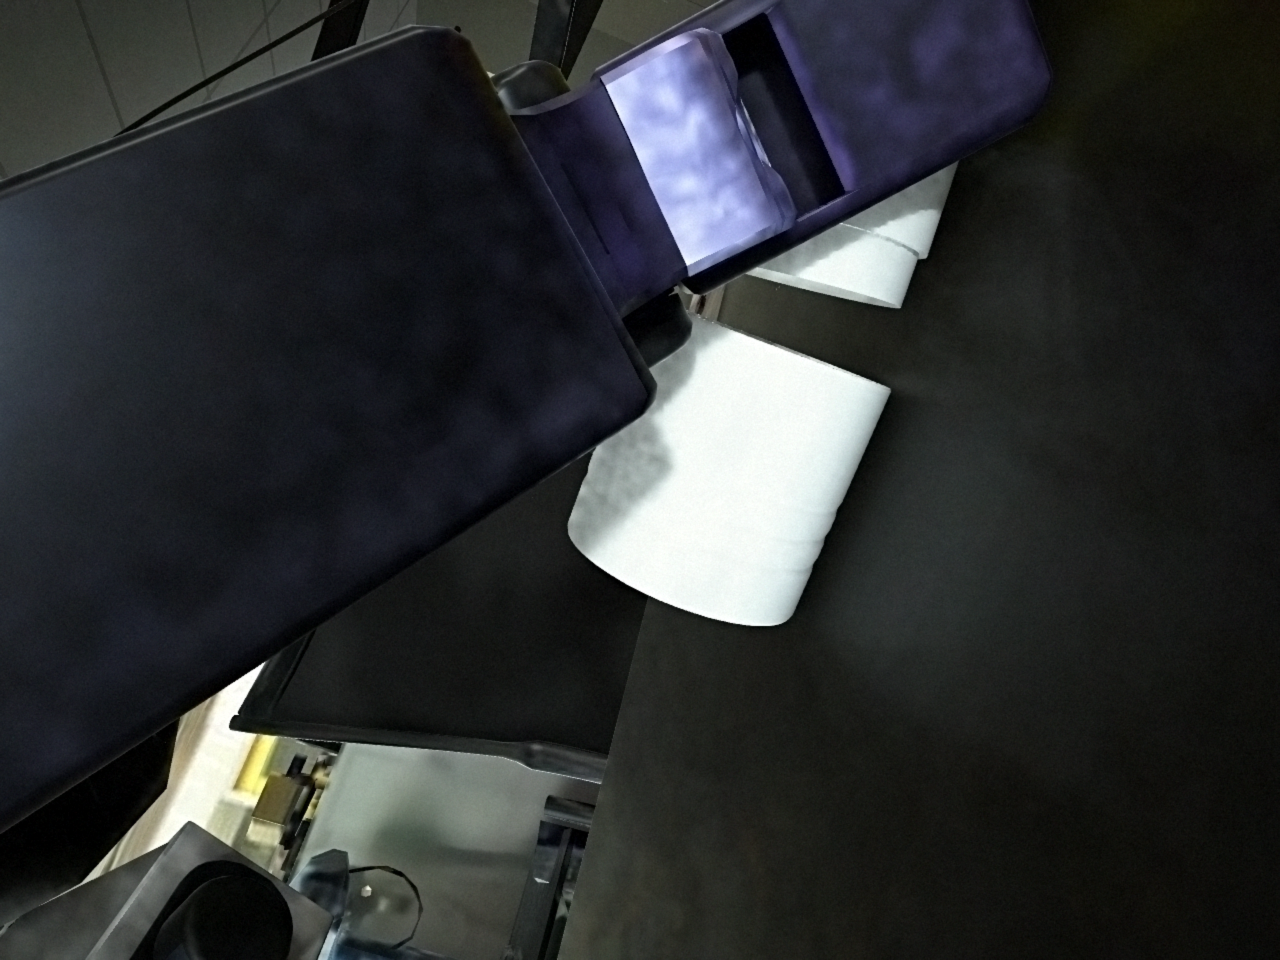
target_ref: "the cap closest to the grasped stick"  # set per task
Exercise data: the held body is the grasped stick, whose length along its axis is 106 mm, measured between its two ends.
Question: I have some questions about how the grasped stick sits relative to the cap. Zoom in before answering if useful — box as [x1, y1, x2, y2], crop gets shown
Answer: [590, 80, 990, 480]
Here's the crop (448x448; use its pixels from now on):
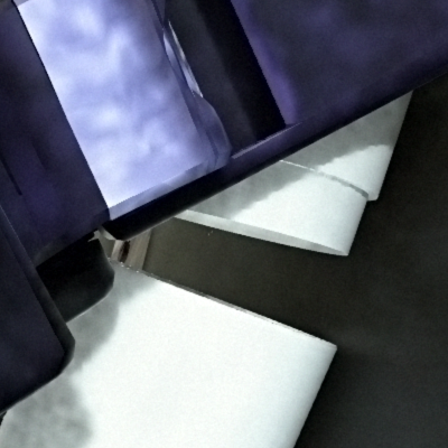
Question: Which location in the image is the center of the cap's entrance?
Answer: [200, 293]
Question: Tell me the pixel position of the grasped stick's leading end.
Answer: [229, 231]
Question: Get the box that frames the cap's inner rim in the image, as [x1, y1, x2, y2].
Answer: [77, 247, 326, 342]
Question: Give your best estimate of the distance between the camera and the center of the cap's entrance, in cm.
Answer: 10.3 cm
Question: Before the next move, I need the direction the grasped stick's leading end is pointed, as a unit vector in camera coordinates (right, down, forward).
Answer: [-0.24, 0.95, 0.22]
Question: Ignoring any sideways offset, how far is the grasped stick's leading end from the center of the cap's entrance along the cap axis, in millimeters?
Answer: 7 mm
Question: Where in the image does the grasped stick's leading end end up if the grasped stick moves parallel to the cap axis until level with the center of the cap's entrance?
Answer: [203, 295]
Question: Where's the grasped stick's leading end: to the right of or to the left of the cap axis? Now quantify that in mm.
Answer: 0 mm
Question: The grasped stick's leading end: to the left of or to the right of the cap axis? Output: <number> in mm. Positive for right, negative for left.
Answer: 0
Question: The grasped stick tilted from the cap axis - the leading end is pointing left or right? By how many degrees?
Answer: right, 6°
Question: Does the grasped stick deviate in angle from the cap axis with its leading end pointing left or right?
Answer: right
